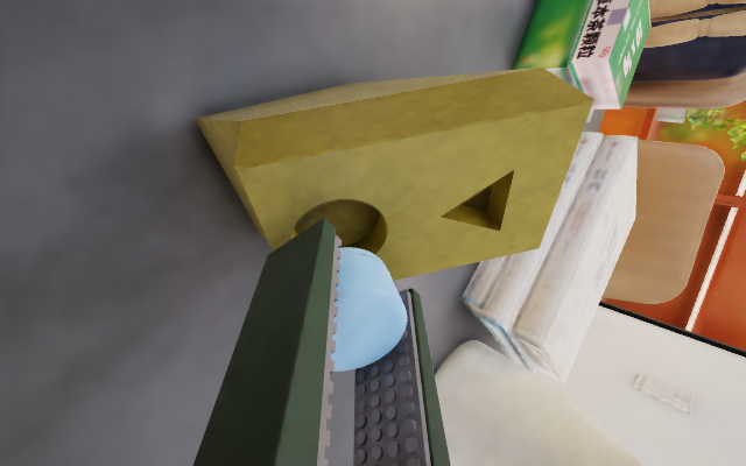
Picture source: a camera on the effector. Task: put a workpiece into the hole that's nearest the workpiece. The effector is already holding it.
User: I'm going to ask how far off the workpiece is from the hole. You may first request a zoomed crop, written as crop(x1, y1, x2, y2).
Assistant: crop(210, 170, 460, 420)
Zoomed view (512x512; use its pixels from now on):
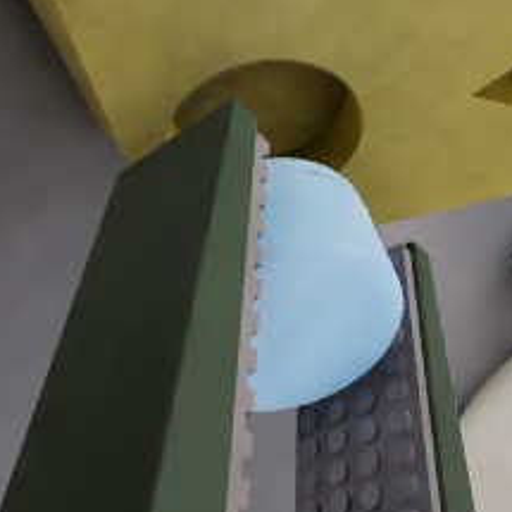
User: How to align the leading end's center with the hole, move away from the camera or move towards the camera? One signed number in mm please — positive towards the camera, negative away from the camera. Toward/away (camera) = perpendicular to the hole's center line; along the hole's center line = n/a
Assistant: 5
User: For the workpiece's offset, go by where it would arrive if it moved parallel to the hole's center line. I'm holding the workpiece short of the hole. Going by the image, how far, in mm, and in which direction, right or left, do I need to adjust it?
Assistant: 3 mm, right
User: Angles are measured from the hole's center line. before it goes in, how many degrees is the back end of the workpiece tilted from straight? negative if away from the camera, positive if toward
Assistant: +11°
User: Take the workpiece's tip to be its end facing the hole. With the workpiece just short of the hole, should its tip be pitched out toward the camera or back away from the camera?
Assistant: Out toward the camera
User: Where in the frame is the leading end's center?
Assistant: (267,242)
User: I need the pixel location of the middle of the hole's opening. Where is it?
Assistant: (267,137)
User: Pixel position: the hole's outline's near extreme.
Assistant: (255,61)
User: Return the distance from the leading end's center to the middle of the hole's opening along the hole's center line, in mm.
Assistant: 17 mm
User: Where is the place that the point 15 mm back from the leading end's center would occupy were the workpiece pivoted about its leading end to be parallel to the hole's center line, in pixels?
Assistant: (281,329)
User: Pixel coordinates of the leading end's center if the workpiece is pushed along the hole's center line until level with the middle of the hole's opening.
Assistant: (254,163)
